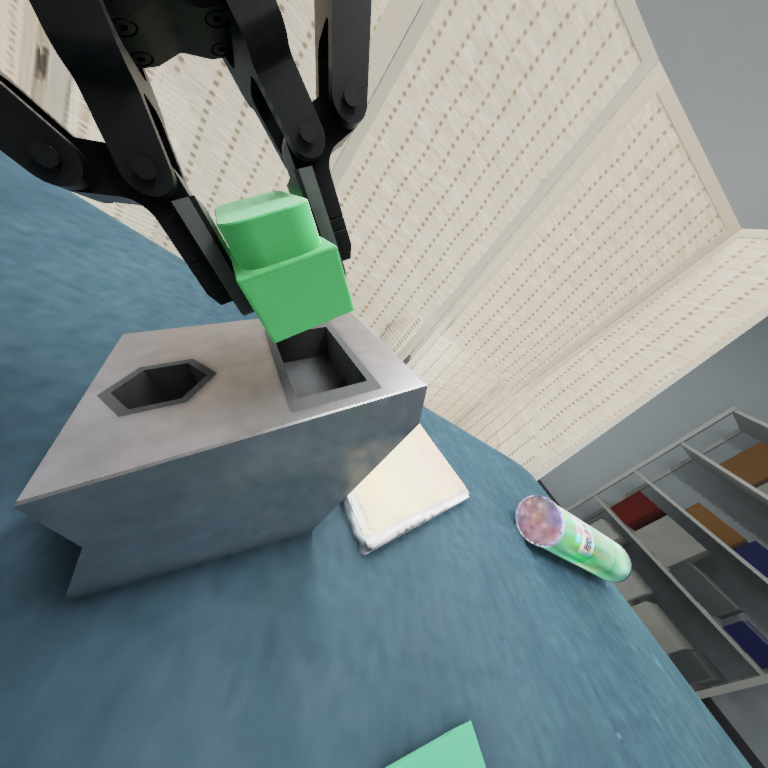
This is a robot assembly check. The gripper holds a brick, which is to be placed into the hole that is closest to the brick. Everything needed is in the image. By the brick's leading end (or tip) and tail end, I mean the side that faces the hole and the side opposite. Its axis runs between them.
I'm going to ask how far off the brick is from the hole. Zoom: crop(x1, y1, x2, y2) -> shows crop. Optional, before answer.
crop(180, 150, 480, 450)
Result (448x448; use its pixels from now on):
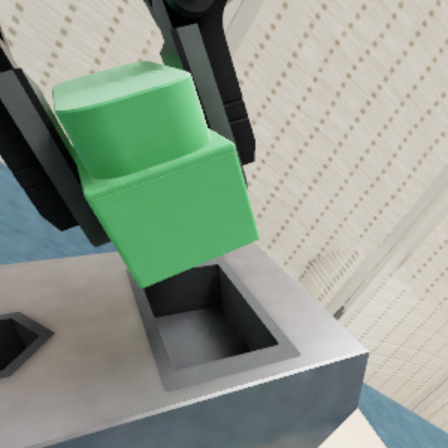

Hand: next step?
Swing the brick's tail end 15 deg right and 5 deg to the far side, pivoting on its leading end. Shift the brick 5.1 mm right and 1.0 mm to the far side. Then push it straight in.

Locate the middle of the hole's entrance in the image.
(200,305)

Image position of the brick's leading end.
(173,219)

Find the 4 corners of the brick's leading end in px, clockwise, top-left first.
(109,204), (194,174), (261,238), (140,289)

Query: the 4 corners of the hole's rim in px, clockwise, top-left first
(138,275), (218,264), (279,344), (174,371)

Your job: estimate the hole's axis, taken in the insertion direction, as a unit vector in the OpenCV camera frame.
[-0.07, 0.80, 0.60]

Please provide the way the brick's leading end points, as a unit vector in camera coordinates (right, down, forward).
[0.16, 0.68, 0.71]

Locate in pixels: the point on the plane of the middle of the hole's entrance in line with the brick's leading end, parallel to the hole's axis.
(186,308)

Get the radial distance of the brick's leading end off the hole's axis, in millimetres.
5.2 mm
